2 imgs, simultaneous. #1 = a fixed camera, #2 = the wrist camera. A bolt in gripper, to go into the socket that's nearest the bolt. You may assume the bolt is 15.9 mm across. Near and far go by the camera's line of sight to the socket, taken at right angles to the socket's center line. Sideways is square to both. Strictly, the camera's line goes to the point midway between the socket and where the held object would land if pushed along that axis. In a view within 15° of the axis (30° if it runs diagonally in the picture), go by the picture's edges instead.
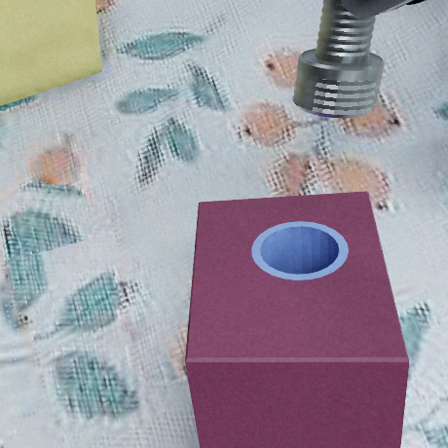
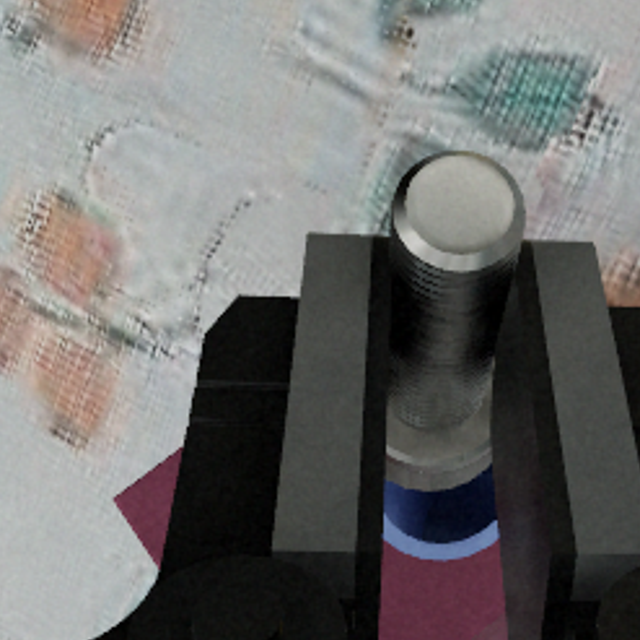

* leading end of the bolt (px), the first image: [333, 106]
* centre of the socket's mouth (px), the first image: [298, 249]
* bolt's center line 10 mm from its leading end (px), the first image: [341, 56]
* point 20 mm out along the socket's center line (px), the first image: [296, 178]
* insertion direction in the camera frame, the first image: [0.21, 0.79, 0.58]
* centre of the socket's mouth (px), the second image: [444, 472]
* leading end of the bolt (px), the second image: [428, 415]
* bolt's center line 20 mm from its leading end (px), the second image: [439, 346]
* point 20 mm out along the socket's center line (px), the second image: [411, 418]
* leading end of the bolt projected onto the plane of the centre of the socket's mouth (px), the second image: [486, 513]
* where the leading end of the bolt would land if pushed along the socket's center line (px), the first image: [332, 245]
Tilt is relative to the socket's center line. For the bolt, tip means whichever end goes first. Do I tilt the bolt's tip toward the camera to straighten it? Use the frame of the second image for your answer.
Yes.
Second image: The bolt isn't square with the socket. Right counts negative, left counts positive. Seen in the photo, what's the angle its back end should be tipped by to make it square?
11°
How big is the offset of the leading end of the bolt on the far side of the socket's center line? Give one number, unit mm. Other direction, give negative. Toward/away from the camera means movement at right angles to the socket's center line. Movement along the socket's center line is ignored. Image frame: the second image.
-7.2
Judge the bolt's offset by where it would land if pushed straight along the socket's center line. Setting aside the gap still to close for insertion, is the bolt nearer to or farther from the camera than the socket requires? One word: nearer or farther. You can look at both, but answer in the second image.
nearer
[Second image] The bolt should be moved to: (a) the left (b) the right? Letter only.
a
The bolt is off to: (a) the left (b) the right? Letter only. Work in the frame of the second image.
b
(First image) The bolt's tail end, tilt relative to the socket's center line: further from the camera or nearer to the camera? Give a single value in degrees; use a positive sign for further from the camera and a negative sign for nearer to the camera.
11
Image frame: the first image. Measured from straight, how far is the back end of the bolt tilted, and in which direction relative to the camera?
11°, away from the camera
